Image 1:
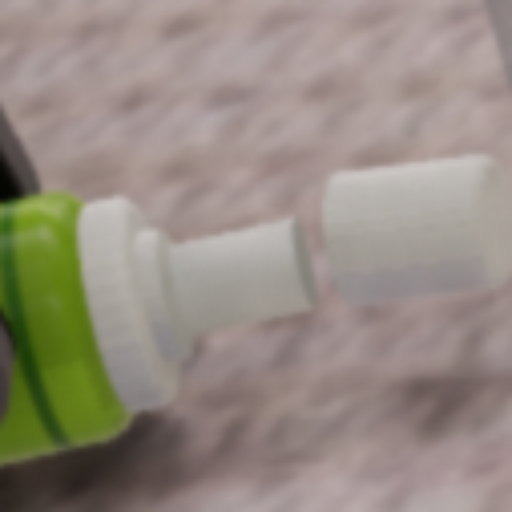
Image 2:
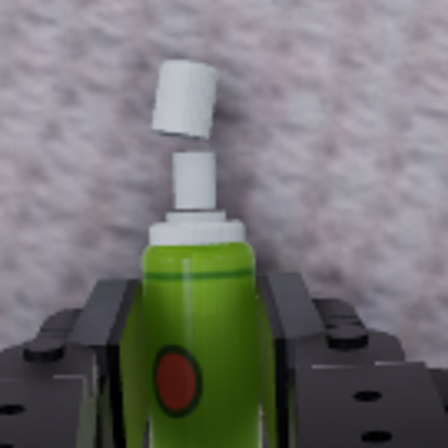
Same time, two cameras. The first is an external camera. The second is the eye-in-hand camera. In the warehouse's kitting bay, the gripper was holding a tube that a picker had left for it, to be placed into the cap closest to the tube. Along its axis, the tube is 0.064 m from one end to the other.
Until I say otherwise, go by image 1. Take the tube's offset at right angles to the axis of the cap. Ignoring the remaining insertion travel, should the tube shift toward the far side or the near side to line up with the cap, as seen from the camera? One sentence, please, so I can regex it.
It should shift toward the far side.
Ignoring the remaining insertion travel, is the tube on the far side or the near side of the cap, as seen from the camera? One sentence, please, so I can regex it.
It is on the near side.
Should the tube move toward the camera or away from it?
away
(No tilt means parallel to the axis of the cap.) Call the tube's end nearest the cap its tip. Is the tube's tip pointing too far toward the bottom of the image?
No
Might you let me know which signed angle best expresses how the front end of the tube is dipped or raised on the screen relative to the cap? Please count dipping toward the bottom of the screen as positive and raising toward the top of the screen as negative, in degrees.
-6°
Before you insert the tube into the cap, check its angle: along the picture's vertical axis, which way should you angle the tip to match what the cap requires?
Down
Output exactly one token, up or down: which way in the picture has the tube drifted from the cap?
down
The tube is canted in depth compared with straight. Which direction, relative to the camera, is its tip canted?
Away from the camera
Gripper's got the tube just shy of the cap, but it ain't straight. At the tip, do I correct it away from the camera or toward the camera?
Toward
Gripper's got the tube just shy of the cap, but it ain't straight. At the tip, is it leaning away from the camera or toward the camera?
Away
